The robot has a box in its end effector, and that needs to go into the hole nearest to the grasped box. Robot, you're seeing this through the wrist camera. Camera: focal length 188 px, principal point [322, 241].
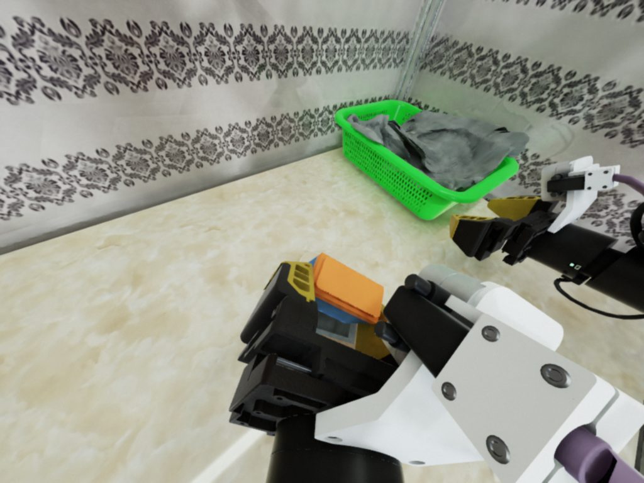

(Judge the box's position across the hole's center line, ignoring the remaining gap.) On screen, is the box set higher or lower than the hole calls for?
higher

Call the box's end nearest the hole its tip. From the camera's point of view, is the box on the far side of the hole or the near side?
The far side

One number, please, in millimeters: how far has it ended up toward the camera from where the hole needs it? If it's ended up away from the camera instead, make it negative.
-3 mm

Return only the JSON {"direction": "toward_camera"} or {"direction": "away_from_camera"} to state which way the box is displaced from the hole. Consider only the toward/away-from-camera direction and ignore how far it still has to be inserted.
{"direction": "away_from_camera"}

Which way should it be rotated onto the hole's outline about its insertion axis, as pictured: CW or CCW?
CCW

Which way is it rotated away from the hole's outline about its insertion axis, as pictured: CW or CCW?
CW

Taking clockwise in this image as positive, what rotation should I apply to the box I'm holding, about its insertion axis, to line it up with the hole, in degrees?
-5.9°
